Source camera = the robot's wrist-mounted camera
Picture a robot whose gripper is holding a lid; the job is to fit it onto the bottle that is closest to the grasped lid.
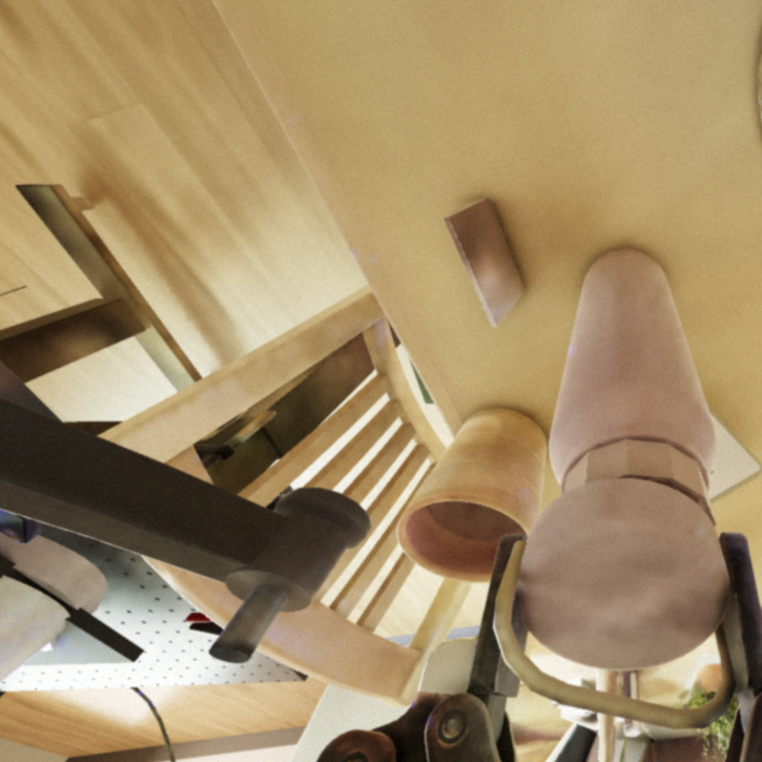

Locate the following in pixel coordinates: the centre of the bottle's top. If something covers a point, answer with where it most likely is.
(636, 531)
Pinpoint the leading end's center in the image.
(623, 555)
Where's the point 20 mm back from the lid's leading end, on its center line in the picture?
(622, 611)
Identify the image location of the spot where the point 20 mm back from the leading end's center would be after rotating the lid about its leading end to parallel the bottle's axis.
(624, 618)
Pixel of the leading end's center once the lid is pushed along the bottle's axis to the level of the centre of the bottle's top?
(623, 526)
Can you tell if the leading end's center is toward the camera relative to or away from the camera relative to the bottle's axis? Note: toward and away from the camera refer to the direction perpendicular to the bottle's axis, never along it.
toward
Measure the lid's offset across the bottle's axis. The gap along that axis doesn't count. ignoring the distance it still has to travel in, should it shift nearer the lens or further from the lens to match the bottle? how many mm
further from the lens, 2.9 mm
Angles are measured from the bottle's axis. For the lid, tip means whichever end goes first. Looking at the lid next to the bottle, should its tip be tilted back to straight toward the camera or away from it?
Its tip should be tilted back toward the camera.
